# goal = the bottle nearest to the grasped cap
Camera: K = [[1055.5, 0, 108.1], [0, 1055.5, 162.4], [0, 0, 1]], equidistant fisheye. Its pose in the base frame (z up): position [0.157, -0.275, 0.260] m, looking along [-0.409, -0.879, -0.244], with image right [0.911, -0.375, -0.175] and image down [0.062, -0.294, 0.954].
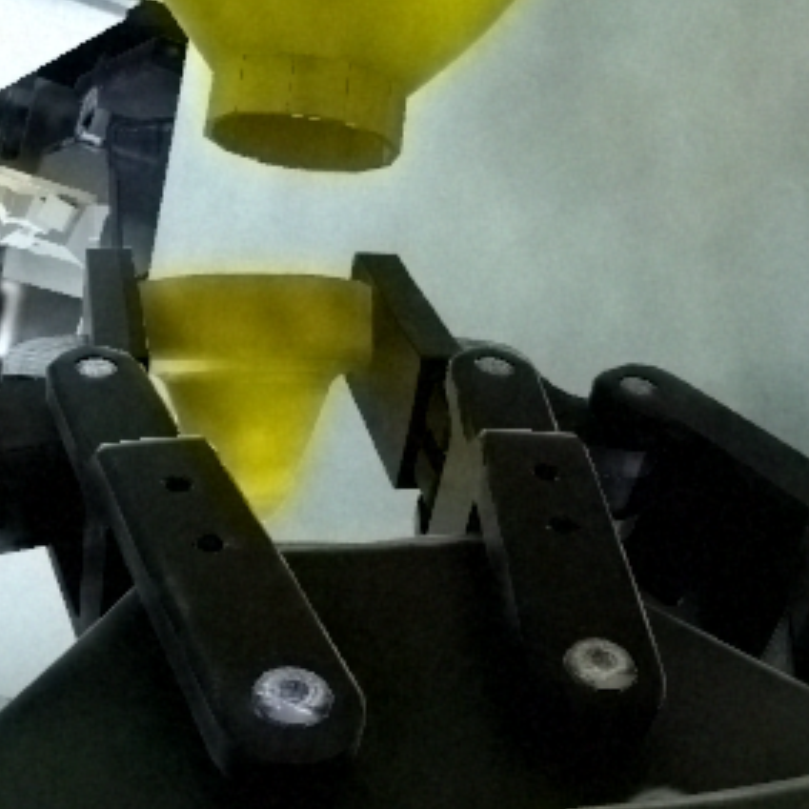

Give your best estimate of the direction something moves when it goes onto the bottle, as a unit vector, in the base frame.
[0.00, 0.00, -1.00]

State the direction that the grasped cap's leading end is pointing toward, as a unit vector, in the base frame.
[-0.14, 0.05, -0.99]

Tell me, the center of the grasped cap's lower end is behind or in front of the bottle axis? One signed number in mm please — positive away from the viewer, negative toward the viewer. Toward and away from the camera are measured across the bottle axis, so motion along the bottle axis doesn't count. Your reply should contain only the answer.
-2.0

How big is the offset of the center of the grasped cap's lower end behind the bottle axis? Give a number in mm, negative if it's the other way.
-2.0

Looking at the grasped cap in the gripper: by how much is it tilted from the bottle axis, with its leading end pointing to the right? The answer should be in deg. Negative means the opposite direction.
-9

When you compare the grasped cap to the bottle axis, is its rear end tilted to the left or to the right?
Right

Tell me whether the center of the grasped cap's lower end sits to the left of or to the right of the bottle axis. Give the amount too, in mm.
Left, 5.0 mm
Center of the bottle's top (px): (300, 144)
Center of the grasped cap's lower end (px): (247, 291)
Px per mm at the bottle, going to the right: 6.2
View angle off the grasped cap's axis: 82°
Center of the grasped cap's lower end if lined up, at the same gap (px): (279, 297)
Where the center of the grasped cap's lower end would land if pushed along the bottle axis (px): (270, 136)
